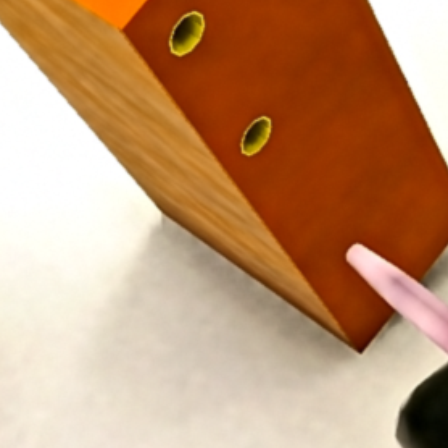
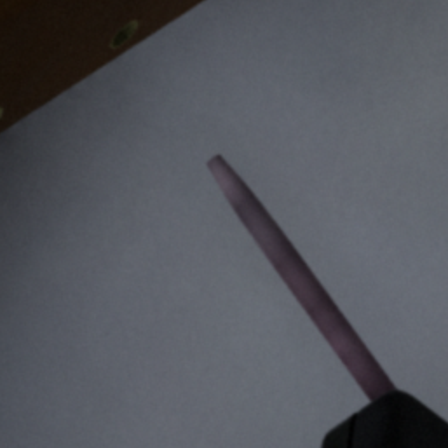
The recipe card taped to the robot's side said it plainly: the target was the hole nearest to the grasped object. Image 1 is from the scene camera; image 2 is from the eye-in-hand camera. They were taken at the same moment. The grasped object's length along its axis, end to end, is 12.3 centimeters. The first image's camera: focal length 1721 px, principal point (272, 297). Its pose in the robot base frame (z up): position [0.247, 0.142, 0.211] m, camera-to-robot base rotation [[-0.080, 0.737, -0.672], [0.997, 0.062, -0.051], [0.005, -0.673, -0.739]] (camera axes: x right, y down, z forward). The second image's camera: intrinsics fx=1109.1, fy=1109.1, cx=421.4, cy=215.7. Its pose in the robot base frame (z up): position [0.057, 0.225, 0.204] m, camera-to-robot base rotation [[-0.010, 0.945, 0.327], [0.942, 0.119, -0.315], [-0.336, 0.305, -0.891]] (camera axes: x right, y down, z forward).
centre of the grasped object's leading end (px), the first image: (354, 252)
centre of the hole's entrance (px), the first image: (256, 136)
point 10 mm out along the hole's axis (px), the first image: (314, 174)
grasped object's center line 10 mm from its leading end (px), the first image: (408, 297)
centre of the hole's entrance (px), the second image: (124, 34)
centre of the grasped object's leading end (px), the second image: (213, 159)
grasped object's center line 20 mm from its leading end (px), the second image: (290, 265)
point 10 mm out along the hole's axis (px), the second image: (171, 80)
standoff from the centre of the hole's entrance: 22 mm
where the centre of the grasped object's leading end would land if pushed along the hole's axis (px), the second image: (110, 60)
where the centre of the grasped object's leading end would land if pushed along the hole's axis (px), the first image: (224, 164)
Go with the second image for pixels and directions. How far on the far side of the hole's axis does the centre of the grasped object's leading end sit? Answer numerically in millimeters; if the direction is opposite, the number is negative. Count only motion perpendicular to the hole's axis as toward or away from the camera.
4
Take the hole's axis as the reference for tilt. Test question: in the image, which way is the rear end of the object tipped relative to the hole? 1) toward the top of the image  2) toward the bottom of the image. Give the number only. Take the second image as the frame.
2
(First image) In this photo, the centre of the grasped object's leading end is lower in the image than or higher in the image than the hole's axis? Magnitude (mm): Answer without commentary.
5 mm lower
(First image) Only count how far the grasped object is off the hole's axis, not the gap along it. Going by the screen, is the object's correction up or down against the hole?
The correction is up on the screen.
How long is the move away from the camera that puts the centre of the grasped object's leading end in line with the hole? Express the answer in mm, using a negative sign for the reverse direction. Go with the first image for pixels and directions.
3
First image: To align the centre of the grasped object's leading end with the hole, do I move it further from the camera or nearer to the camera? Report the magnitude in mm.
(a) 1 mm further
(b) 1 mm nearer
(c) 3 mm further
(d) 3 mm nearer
c
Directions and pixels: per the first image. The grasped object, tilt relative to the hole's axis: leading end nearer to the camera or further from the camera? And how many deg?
9 deg further
